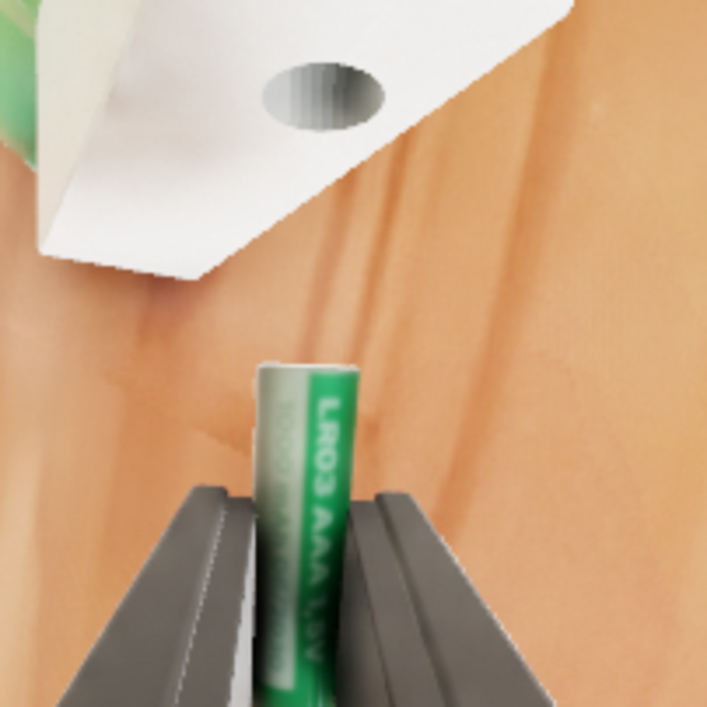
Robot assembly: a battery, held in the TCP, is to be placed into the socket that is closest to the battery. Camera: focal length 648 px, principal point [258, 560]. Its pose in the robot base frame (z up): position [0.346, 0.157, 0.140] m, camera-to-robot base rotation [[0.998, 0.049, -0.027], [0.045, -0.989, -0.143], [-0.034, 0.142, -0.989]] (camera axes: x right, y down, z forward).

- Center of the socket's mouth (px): [322, 100]
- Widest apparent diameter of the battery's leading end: 106 px
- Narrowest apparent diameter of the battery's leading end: 2 px
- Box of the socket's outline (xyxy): [261, 62, 385, 131]
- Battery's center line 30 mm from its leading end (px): [294, 643]
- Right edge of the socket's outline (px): [384, 101]
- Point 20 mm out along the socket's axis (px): [310, 322]
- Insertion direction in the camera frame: [0.04, -0.99, -0.14]
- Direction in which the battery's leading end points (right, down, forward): [0.03, -0.95, -0.30]
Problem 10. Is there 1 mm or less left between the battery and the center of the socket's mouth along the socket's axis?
No
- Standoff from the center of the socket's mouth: 24 mm
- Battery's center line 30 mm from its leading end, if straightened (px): [292, 659]
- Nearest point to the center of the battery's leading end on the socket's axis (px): [308, 365]
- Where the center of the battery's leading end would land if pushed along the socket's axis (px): [322, 97]
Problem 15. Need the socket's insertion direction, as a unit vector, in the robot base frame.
[0.00, 1.00, 0.00]
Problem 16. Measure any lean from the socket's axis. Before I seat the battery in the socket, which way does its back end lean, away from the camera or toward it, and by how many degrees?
Away from the camera, by 9 degrees.
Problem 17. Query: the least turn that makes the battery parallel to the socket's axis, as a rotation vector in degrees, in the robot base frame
[-9, 0, -1]
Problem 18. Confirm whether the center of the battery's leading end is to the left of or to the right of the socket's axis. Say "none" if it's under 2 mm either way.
none
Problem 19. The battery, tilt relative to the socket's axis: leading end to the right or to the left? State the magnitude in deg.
0 degrees
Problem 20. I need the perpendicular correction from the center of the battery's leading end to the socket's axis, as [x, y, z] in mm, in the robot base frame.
[0.0, 0.0, -0.5]
